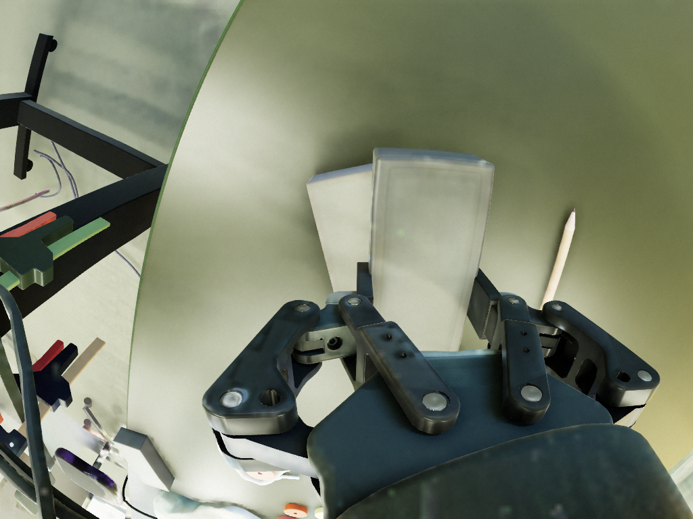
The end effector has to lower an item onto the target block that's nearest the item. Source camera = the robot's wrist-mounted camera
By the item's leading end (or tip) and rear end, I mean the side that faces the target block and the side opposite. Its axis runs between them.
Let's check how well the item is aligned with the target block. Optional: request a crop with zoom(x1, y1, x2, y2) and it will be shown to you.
zoom(180, 40, 560, 420)
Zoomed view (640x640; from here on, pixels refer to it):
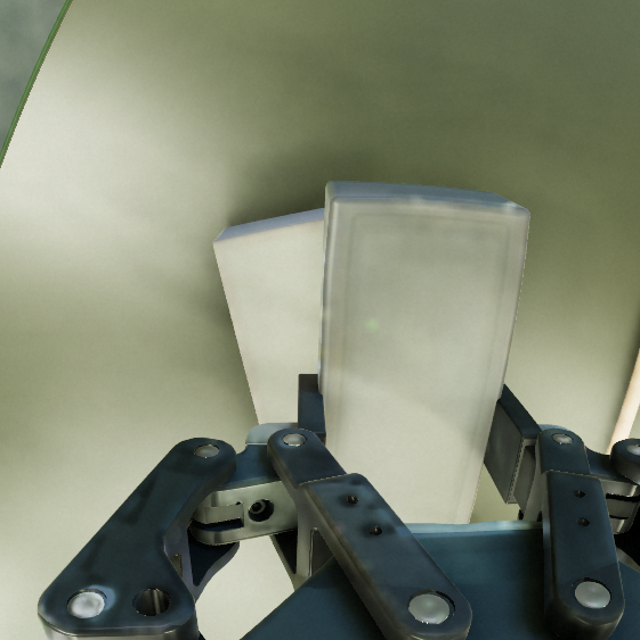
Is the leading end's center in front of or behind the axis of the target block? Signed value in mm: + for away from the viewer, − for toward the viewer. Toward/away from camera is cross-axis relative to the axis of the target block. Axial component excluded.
-11.1
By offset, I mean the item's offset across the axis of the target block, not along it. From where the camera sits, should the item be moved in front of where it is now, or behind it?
behind
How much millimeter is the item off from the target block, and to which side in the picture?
27.2 mm to the right
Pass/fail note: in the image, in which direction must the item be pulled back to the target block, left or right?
Left
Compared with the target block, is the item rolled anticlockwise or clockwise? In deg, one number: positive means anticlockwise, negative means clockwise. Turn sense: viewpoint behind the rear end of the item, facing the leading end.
-13
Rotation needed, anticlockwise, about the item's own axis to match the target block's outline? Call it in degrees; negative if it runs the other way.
13
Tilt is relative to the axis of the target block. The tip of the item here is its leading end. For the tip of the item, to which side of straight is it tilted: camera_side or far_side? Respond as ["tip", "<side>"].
["tip", "camera_side"]
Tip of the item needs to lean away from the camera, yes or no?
Yes
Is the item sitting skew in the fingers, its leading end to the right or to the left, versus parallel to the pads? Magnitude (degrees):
right, 1 degree
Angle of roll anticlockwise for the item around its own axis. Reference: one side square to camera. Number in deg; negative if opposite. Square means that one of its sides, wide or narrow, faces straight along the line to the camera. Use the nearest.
-21
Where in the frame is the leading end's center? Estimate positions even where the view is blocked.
(394, 381)
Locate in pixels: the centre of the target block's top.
(316, 391)
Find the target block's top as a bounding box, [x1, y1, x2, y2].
[211, 215, 398, 526]
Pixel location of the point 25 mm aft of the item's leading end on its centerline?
(405, 421)
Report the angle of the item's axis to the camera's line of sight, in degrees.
29 degrees
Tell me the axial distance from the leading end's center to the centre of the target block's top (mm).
24.4 mm
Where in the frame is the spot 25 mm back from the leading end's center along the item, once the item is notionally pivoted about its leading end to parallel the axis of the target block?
(406, 418)
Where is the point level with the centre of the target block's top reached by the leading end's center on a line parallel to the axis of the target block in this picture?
(384, 352)
